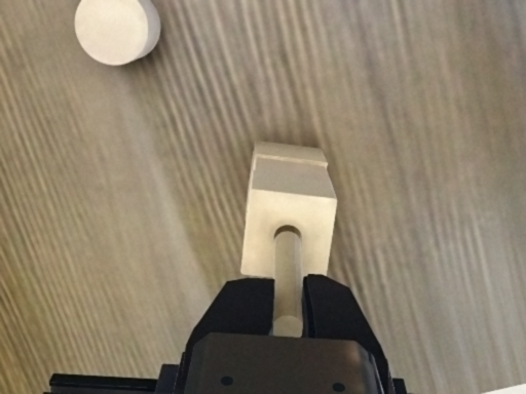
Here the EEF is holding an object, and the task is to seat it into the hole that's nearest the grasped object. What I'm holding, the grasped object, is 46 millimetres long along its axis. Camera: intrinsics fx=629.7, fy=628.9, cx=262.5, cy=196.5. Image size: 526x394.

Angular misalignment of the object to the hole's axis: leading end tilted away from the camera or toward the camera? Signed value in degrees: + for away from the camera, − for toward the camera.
-8

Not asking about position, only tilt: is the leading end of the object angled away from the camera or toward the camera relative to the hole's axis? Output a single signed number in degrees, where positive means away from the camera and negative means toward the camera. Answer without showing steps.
-8

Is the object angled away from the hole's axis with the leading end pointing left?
No

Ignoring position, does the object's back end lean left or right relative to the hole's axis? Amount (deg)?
Left, 3°
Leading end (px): (287, 242)
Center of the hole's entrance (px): (287, 238)
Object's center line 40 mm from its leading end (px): (287, 314)
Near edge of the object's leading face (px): (286, 230)
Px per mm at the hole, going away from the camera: 2.8
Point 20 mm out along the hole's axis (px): (290, 261)
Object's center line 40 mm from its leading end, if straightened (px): (292, 295)
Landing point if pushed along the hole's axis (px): (286, 237)
